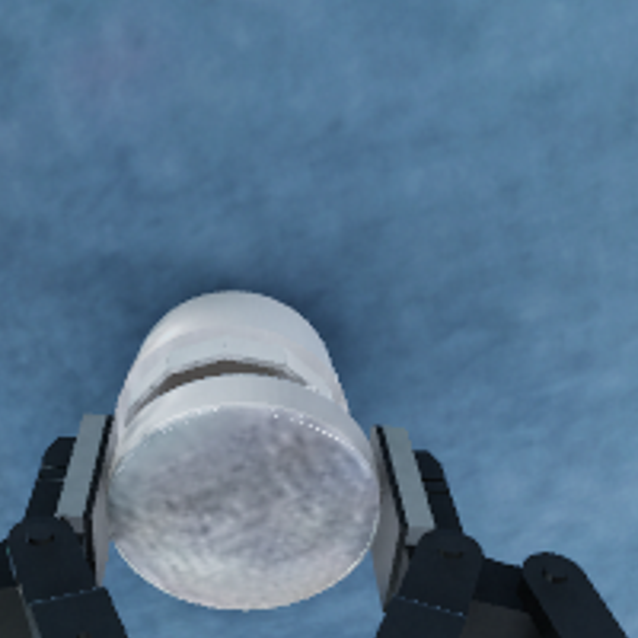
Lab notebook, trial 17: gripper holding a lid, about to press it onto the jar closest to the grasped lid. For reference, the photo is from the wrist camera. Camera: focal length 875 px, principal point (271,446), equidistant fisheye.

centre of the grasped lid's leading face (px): (243,483)
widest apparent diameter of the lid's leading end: 266 px
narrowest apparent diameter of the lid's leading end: 202 px
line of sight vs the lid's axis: 41°
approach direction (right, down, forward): [-0.02, -0.56, 0.83]
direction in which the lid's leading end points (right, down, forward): [-0.02, -0.62, 0.78]
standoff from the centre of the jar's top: 12 mm
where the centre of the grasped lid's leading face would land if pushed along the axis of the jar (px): (243,451)
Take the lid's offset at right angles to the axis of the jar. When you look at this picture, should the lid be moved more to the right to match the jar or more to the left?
left
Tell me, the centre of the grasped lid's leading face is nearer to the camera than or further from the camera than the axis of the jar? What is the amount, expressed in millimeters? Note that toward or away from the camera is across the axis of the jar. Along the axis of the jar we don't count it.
0 mm
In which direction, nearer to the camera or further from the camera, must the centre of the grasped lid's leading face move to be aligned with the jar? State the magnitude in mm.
0 mm
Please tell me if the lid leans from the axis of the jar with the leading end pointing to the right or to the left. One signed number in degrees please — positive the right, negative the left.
0
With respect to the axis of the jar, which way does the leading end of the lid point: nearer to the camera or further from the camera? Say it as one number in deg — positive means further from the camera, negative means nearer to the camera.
-4
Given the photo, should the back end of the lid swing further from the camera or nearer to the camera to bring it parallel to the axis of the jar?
nearer
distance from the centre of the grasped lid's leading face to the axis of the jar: 3 mm
